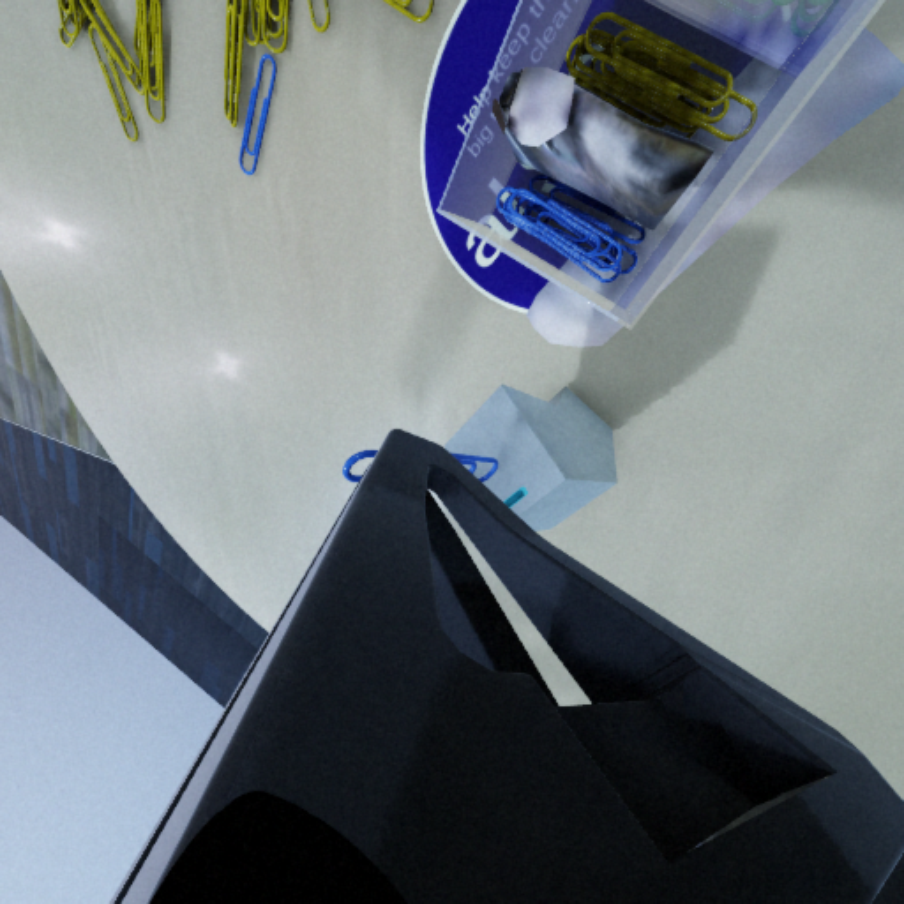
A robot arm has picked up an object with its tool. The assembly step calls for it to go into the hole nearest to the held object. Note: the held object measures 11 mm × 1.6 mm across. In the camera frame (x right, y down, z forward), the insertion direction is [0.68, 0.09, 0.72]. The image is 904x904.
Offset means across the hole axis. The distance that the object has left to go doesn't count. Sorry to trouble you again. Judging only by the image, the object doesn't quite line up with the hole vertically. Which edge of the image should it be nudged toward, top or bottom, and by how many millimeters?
Bottom, 9.1 mm

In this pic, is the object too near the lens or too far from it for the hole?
Too far

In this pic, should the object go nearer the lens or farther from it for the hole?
Nearer

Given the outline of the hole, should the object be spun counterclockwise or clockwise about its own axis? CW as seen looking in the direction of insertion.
clockwise

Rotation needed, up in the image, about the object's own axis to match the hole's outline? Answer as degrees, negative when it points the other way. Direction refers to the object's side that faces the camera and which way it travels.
-7
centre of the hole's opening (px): [509, 502]
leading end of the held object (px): [493, 472]
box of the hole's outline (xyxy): [496, 489, 523, 514]
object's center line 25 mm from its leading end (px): [435, 468]
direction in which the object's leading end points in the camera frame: [0.68, 0.08, 0.73]
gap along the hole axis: 2.6 mm
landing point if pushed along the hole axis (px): [498, 472]
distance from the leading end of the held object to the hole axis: 10.1 mm
